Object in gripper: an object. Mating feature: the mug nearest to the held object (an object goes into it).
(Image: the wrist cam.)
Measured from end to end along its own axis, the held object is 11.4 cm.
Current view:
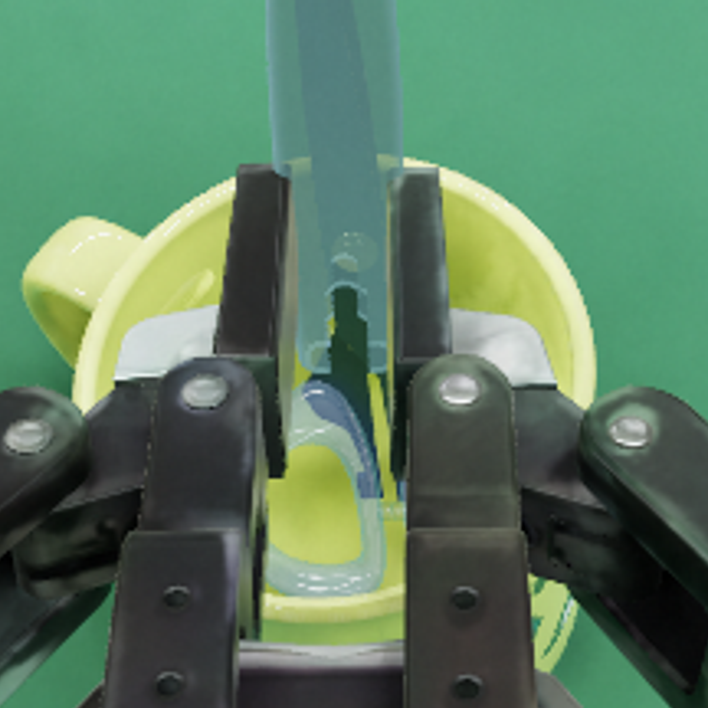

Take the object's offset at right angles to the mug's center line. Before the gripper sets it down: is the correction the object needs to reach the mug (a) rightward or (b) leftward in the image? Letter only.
b

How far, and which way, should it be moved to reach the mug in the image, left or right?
3.2 mm left

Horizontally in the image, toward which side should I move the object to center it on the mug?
The left.

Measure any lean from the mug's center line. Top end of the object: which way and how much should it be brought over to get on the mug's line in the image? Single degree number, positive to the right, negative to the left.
-5.6°

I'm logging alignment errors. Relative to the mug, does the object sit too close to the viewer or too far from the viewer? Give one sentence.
It sits too close to the viewer.

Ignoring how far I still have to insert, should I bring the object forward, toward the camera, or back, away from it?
I should bring it back.
